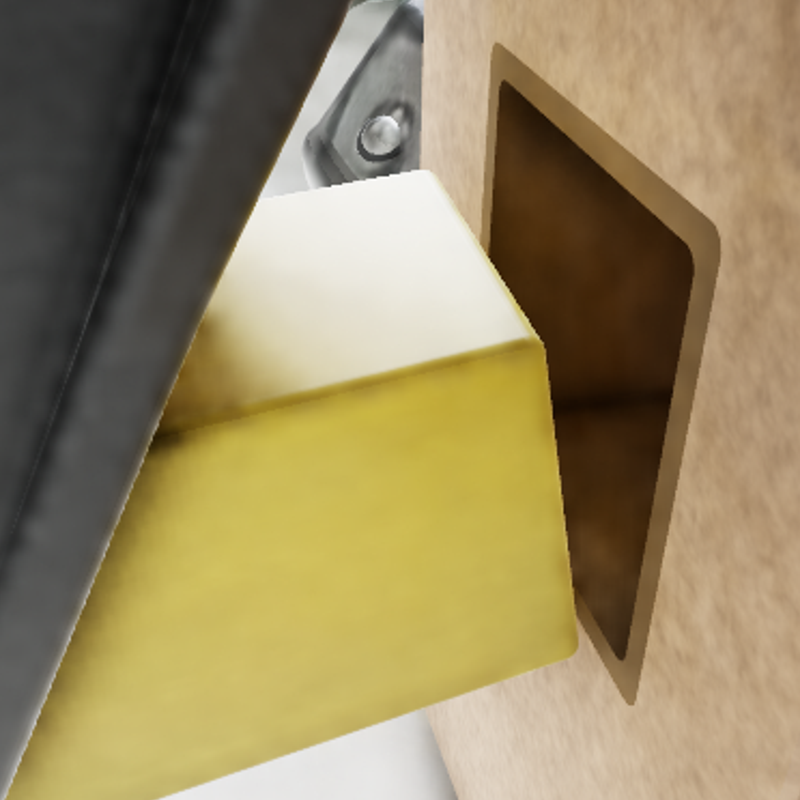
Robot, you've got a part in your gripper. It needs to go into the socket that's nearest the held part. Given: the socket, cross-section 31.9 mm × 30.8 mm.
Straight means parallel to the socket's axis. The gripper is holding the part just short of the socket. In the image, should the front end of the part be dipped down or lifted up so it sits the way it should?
down
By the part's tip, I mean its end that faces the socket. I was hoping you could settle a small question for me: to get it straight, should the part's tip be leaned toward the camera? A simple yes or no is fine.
No
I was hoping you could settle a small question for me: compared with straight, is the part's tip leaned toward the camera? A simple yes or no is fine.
Yes
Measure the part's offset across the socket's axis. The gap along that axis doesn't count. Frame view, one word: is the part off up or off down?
down
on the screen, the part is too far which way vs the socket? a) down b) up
a
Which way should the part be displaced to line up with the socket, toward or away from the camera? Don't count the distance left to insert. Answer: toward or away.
toward
